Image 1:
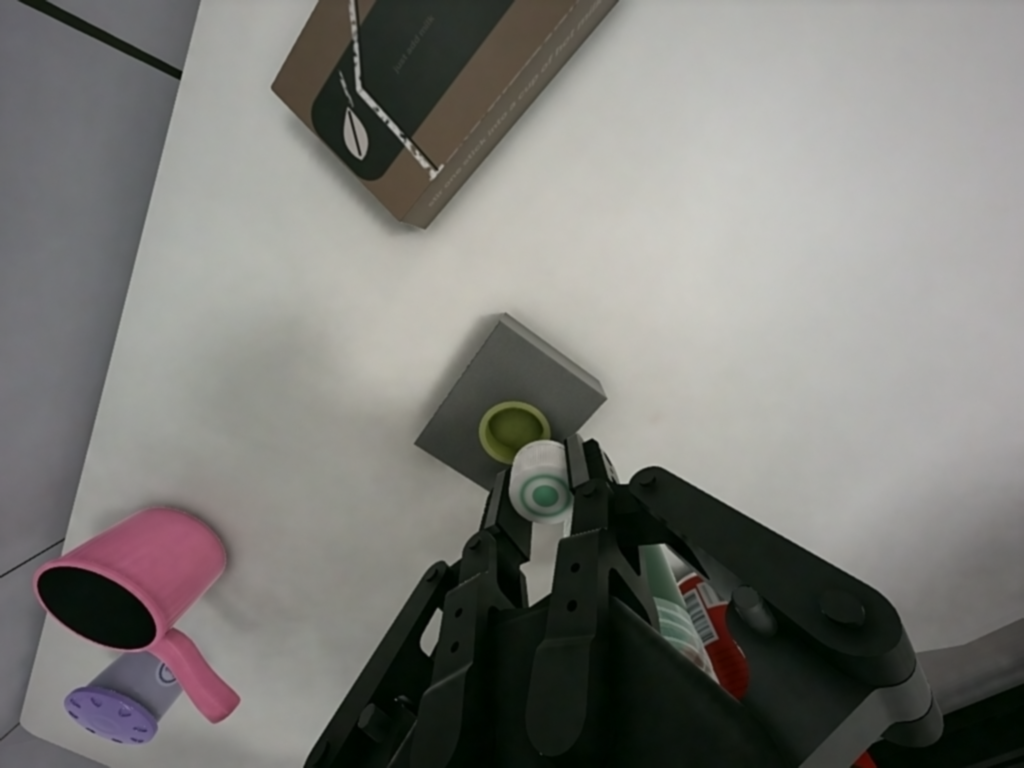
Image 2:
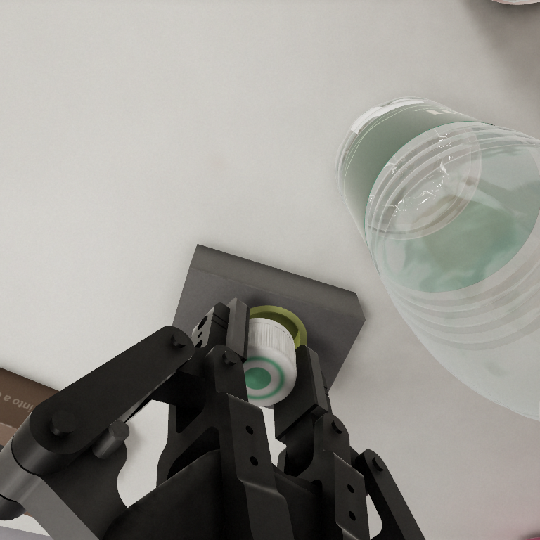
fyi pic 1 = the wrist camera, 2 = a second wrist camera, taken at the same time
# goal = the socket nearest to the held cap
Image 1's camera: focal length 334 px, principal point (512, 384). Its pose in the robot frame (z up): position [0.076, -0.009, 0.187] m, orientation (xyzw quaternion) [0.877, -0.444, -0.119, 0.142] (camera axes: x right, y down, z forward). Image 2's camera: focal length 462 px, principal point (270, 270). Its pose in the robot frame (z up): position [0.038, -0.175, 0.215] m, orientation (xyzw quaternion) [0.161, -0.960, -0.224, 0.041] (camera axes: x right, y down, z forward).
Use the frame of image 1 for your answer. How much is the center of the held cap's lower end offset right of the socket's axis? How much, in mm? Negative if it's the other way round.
+16.5
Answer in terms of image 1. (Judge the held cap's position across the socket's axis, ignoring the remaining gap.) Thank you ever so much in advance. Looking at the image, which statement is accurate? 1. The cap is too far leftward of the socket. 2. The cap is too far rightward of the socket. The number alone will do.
2
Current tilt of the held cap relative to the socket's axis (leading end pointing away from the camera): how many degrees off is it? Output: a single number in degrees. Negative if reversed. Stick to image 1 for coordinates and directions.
+0.7
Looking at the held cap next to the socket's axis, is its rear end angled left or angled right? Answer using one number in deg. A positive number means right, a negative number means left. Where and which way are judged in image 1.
-0.4
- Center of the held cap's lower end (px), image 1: (545, 468)
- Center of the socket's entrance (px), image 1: (514, 434)
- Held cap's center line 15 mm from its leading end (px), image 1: (545, 489)
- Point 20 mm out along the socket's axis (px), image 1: (511, 454)
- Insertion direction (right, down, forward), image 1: [0.08, -0.35, 0.93]
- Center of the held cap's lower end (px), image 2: (258, 347)
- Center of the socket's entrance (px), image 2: (267, 339)
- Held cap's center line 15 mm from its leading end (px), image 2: (257, 370)
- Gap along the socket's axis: 28.7 mm
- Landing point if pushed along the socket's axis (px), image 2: (259, 311)
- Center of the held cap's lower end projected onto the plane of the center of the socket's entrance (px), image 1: (544, 437)
